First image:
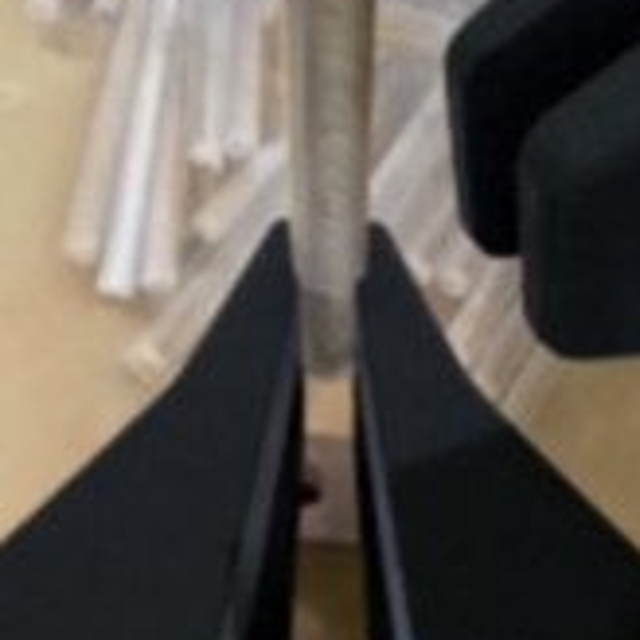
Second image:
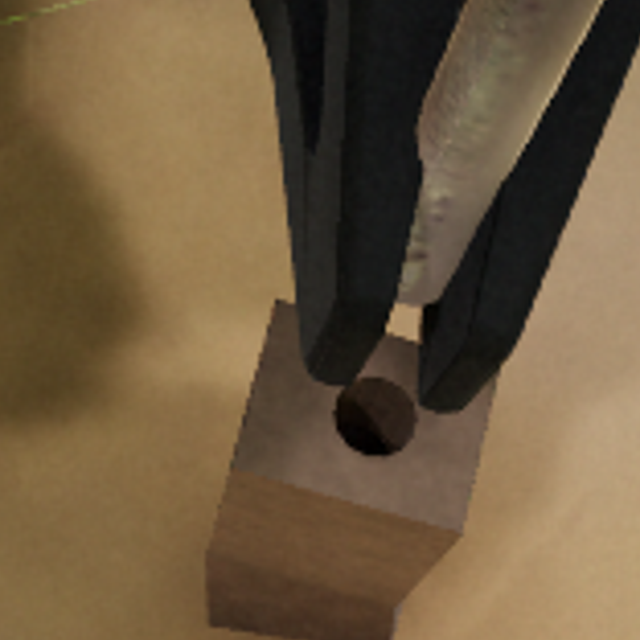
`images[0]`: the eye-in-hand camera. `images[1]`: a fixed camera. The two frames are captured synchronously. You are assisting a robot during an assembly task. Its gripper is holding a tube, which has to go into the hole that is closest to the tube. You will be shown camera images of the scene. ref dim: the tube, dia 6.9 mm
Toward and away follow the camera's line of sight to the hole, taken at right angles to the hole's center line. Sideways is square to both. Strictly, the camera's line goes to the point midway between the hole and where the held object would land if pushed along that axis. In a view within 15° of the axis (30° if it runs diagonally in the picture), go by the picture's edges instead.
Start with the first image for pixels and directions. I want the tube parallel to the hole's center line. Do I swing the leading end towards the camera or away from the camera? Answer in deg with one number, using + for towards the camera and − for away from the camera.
10
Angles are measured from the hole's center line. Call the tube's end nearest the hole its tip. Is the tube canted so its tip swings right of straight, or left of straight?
Right
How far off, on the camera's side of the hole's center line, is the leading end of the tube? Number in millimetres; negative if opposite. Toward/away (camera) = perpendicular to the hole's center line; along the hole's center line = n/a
2
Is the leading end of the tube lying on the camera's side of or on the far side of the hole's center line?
camera's side
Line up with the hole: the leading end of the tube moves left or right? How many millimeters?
left, 3 mm
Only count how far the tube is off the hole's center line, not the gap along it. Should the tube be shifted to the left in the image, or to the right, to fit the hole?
It should be shifted to the left.
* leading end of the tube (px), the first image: (330, 356)
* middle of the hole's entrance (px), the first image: (297, 482)
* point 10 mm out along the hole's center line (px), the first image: (299, 438)
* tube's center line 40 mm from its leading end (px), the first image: (329, 90)
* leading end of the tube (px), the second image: (404, 268)
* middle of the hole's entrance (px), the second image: (375, 416)
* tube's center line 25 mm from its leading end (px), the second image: (509, 50)
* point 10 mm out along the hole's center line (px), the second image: (394, 381)
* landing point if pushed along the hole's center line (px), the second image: (349, 389)
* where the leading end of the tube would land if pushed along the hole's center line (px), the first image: (318, 496)
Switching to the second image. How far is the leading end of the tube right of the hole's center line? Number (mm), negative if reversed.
-3
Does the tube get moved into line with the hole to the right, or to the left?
right
